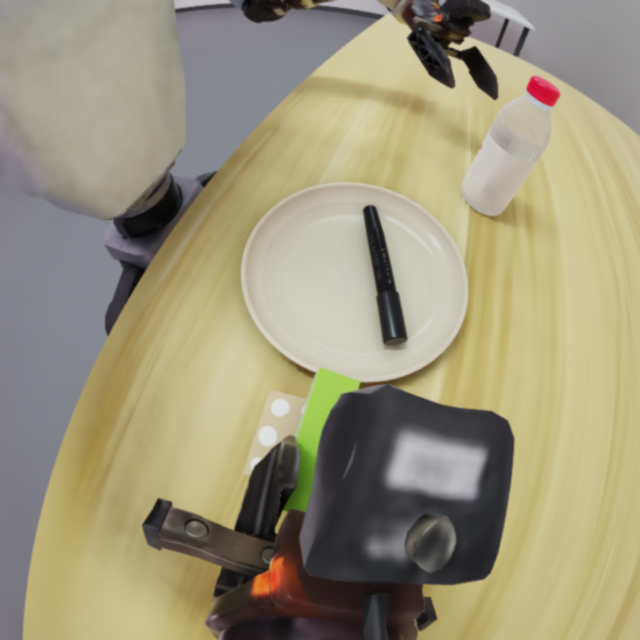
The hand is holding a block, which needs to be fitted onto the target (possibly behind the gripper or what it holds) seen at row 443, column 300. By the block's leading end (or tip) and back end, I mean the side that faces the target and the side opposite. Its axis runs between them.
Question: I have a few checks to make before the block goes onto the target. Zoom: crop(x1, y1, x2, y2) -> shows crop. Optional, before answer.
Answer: crop(180, 270, 430, 520)
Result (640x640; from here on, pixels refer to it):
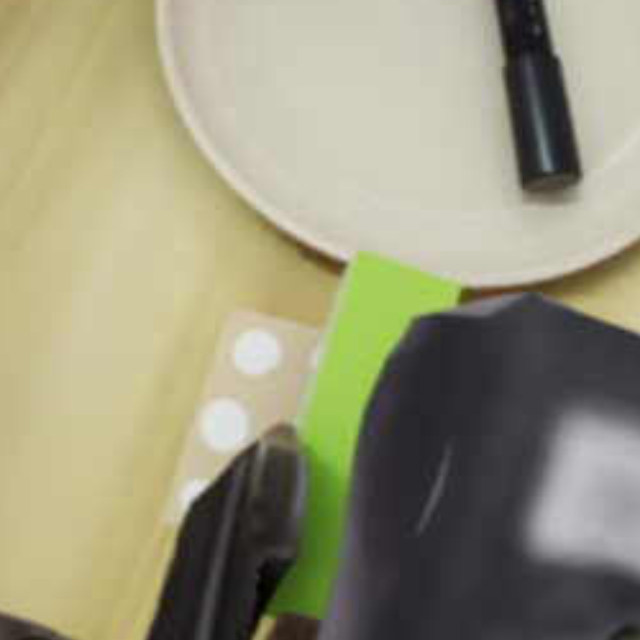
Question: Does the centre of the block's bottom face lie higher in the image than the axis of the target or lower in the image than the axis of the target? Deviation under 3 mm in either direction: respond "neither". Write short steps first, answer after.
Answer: Leading end at [347, 446], target at [308, 444]
Gap along the axis ≈ 20.2 mm
Pushed straight on, it lands at [344, 446]
Its miss has a component of 1.0 px down in the image
Scale that way ≈ 4.38 px/mm
Offset = 1.0 / 4.38 = 0.2 mm
So: neither
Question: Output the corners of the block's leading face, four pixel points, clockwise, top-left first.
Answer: [346, 265], [444, 299], [348, 632], [237, 600]
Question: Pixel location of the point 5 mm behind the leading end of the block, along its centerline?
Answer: [352, 444]
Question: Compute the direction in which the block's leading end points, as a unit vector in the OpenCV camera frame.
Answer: [-0.20, 0.44, 0.88]
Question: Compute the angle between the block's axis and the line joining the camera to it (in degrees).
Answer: 12
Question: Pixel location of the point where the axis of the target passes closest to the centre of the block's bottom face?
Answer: [306, 444]
